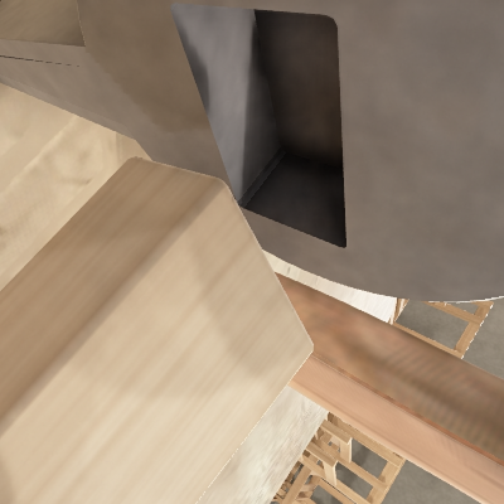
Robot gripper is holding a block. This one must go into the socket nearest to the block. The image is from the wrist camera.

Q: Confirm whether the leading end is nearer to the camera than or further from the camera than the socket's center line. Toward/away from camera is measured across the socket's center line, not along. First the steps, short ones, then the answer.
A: Leading end at (230, 256), socket at (270, 144)
Gap along the axis ≈ 15.7 mm
Pushed straight in, it lands at (277, 193)
Its miss has a component of 36.2 px further from the camera
Scale that way ≈ 2.93 px/mm
Offset = 36.2 / 2.93 = 12.4 mm
Answer: further
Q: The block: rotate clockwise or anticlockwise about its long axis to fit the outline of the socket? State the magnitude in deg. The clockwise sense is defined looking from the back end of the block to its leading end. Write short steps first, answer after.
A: Across its leading end, its midline runs from (189, 238) to (281, 278)
Matched to the socket, that would run from (185, 230) to (285, 286)
So it's rolled about 13° anticlockwise
Answer: clockwise, 13°
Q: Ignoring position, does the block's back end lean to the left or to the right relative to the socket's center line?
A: left
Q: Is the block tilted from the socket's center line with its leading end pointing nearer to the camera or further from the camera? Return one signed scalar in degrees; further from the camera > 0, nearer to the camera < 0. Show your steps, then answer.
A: If it were straight, the block would be seen about 71° from end-on
It's seen about 72° from end-on
Its back end leans 72 - 71 = 1° further from the camera, so its leading end points nearer to the camera
Answer: -1
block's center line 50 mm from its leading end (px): (41, 477)
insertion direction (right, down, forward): [0.62, -0.76, 0.21]
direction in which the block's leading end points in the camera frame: [0.66, -0.73, 0.19]
